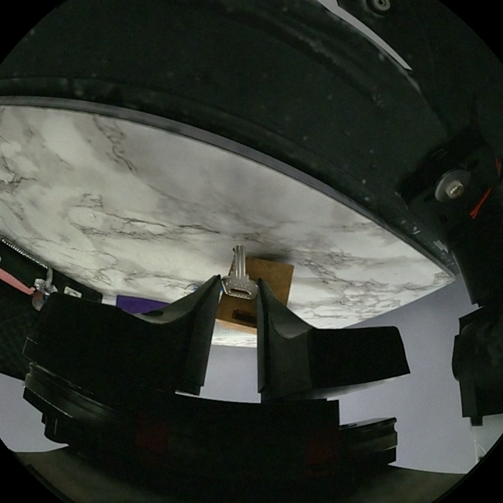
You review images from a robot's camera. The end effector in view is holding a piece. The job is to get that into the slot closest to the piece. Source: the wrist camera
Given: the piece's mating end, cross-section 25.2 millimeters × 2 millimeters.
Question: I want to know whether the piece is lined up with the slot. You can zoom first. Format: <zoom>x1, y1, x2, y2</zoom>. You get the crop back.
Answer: <zoom>190, 230, 320, 360</zoom>
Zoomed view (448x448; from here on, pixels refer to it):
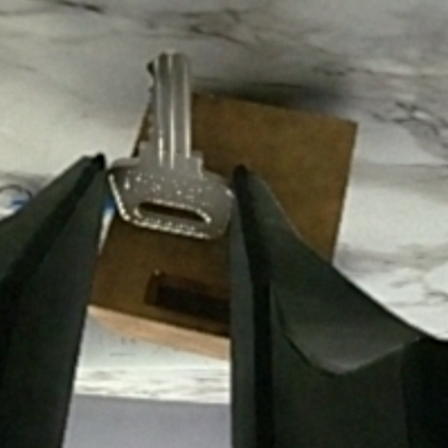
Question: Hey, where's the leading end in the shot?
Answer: x=172, y=228
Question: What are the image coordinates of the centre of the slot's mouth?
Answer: x=216, y=302
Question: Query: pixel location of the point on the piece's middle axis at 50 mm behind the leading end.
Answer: x=168, y=56
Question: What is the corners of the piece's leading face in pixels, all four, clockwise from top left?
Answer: x=126, y=214, x=221, y=233, x=219, y=241, x=123, y=222
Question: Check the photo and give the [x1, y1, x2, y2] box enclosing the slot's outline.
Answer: [141, 269, 291, 336]
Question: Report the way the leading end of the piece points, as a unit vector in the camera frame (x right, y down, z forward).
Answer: [-0.03, 0.71, 0.70]
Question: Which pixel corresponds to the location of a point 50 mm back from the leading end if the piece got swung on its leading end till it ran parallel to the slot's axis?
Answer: x=132, y=117
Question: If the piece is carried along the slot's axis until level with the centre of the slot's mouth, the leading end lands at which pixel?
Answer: x=176, y=238
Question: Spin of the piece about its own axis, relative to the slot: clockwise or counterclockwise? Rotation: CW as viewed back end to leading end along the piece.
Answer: Counterclockwise
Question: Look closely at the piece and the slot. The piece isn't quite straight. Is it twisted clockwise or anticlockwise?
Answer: anticlockwise
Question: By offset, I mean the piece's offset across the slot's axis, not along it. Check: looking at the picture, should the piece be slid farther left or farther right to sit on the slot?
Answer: Farther right
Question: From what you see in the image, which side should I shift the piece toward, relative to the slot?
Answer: The right
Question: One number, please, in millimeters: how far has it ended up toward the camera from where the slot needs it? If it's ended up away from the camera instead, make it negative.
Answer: -17 mm
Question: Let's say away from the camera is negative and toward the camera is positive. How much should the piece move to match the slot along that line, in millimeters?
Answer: +17 mm
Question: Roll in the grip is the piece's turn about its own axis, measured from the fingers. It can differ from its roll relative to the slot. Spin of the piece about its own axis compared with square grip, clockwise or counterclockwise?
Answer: Clockwise
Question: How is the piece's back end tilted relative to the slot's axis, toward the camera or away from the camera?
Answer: Away
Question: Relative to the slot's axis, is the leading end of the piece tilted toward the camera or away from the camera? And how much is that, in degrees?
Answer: Toward, 11 deg
